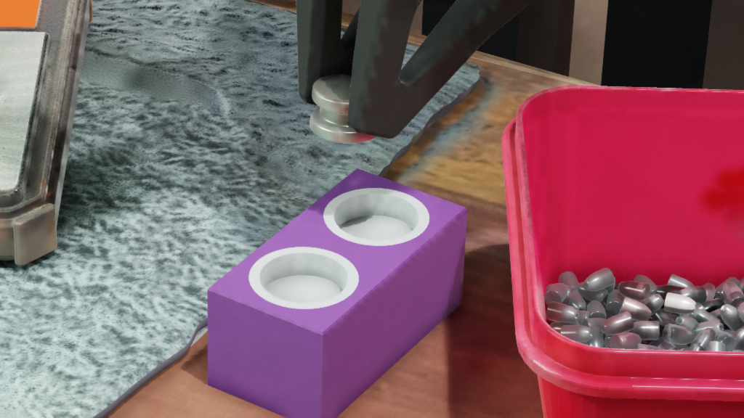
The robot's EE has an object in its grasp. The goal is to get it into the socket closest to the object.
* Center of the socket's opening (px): (376, 216)
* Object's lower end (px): (344, 128)
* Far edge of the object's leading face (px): (345, 113)
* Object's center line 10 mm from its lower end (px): (347, 91)
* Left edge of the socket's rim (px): (333, 215)
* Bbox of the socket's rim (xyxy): [333, 193, 419, 240]
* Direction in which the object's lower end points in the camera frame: [-0.08, 0.89, 0.46]
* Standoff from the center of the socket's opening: 22.3 mm
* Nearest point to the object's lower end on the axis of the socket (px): (379, 138)
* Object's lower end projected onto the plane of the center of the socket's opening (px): (342, 206)
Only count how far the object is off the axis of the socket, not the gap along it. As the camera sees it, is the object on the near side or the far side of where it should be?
the far side
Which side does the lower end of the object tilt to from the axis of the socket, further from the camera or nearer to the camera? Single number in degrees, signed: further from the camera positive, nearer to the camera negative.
-5
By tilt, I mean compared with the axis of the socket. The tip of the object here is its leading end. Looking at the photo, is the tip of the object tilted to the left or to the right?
To the left.
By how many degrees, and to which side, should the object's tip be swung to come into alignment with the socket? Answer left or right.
3 degrees, right
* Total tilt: 6°
